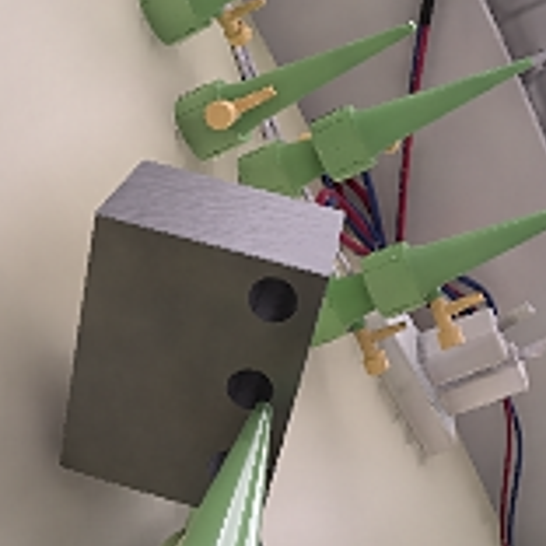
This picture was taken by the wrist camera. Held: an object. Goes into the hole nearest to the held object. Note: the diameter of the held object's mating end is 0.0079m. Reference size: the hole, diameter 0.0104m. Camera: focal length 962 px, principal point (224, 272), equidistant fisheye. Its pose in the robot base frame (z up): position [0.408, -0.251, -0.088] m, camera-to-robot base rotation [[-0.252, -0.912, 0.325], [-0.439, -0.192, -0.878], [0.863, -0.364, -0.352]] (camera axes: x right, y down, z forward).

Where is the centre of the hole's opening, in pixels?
(250, 389)
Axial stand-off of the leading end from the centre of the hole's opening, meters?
0.001 m
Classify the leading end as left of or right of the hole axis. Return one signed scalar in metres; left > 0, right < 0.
-0.004
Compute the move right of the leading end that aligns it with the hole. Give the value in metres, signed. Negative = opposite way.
-0.004
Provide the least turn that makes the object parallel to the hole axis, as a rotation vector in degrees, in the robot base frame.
[0, 0, 0]
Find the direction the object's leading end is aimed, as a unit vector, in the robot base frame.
[0.61, -0.79, 0.00]
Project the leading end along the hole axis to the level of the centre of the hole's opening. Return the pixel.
(265, 403)
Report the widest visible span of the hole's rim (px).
48
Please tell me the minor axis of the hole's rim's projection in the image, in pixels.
40
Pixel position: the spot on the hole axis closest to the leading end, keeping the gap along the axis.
(248, 392)
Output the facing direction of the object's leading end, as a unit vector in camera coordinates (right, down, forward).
[0.20, -0.40, 0.89]
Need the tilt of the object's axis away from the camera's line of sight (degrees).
33
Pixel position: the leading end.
(264, 406)
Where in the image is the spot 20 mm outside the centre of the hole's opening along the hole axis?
(232, 439)
